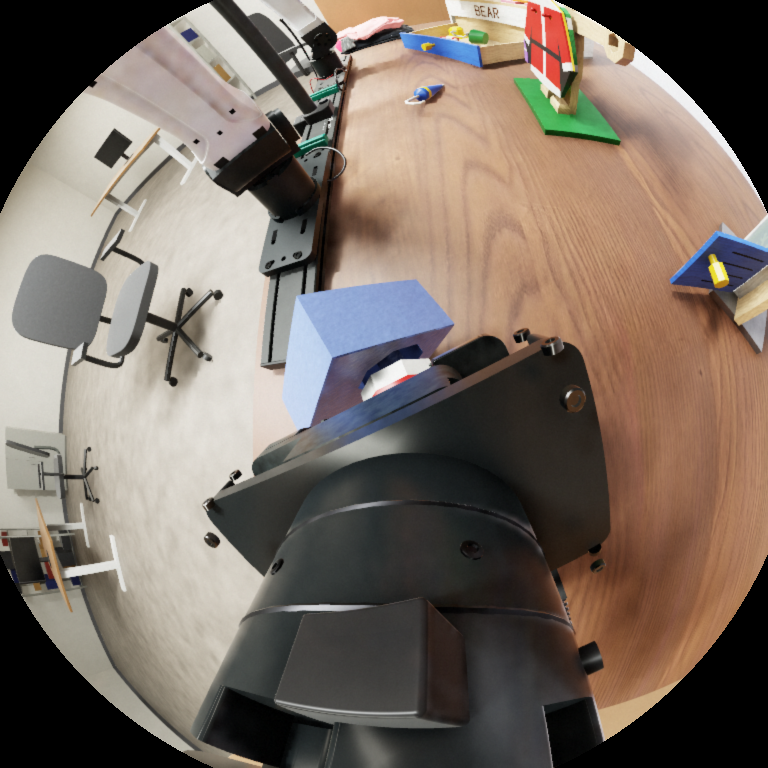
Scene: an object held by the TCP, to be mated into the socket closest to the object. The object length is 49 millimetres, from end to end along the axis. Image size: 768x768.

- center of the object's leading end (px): (399, 381)
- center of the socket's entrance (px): (391, 369)
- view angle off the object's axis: 63.5 degrees
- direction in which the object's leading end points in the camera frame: [-0.31, -0.83, 0.46]
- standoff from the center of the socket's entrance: 11.5 mm
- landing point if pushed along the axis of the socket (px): (388, 364)

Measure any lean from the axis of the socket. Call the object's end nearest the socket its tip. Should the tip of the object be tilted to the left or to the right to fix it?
The tip should be tilted to the left.

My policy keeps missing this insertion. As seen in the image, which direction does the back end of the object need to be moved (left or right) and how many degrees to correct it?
Right, 11.0 degrees

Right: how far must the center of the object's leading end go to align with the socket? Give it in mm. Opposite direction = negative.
0.2

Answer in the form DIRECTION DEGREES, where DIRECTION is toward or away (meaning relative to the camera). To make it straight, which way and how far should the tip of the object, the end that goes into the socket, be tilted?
toward 10.3

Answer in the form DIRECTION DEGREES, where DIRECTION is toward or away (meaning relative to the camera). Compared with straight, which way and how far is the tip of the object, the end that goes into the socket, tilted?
away 10.3

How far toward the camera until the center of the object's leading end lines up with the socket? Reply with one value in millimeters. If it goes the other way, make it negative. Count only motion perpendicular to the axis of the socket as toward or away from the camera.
-9.7

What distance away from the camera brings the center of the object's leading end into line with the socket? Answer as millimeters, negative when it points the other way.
9.7
